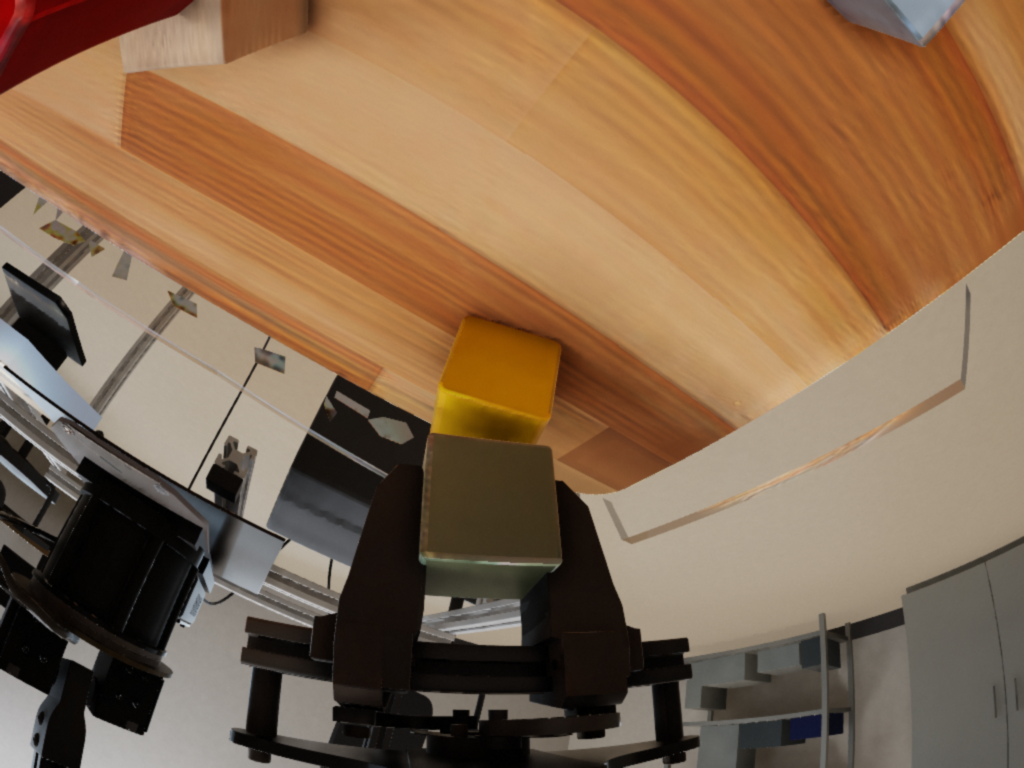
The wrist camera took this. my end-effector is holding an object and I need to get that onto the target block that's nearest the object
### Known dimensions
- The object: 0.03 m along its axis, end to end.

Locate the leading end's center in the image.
(480, 468)

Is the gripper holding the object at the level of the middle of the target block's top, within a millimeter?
No

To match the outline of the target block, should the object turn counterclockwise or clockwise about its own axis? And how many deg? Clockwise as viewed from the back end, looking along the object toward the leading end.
0°

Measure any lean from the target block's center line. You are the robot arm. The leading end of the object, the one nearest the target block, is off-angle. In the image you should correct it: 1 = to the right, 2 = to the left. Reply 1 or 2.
1

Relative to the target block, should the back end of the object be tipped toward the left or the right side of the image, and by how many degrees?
Toward the left side, 12 degrees

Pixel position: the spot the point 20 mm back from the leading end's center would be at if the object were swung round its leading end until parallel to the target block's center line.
(462, 539)

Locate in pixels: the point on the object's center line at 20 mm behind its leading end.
(480, 541)

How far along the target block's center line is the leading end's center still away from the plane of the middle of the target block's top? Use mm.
9.7 mm

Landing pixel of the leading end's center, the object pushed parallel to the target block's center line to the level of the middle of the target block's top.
(487, 437)

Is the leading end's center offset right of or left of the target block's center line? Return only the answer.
Right

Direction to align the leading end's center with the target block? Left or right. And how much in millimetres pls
1.5 mm left

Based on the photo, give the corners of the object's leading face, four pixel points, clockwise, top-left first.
(427, 429), (552, 442), (521, 498), (418, 489)

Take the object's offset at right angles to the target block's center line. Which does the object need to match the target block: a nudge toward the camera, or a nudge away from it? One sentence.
It needs a nudge away from the camera.

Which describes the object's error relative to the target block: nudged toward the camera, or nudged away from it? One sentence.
It's nudged toward the camera.

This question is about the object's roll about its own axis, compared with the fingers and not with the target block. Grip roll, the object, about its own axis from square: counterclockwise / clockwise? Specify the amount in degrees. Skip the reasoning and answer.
1° clockwise

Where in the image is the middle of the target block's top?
(482, 437)
